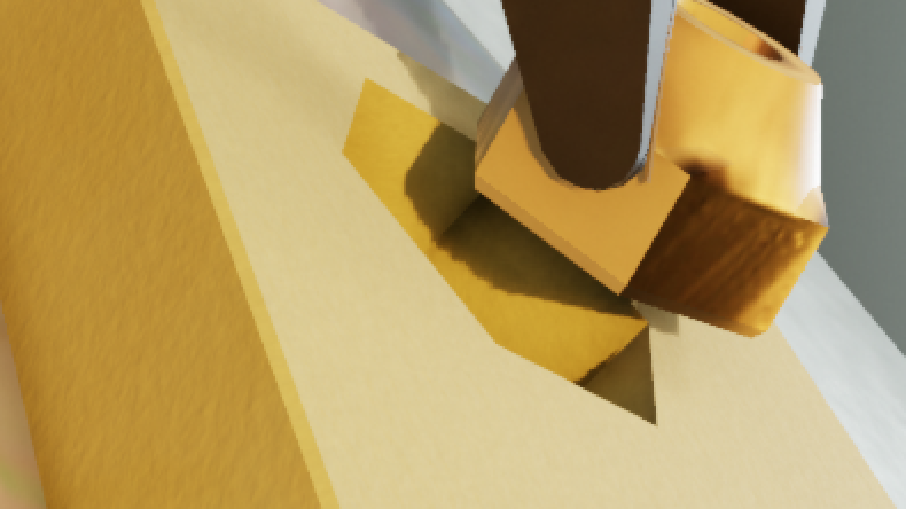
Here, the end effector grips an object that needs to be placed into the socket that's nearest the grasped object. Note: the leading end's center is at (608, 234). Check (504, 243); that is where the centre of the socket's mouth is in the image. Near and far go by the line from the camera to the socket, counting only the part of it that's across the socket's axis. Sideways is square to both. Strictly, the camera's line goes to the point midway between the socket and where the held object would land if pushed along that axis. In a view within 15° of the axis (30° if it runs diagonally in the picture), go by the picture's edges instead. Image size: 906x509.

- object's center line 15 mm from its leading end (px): (707, 66)
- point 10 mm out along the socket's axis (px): (597, 146)
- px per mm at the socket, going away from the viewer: 4.2
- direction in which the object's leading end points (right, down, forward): [-0.47, 0.87, 0.15]
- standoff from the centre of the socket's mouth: 3.4 mm
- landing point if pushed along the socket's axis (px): (578, 265)
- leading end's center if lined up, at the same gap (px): (535, 210)
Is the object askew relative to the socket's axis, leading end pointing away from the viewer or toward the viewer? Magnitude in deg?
toward, 1°
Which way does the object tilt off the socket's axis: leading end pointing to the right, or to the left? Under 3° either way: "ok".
right
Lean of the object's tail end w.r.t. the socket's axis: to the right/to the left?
left
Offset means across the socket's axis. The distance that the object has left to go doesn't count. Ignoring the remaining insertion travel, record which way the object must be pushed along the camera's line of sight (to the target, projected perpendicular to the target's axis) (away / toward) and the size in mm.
Toward, 9.3 mm
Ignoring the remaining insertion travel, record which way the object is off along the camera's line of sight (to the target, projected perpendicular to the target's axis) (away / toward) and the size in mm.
Away, 9.3 mm
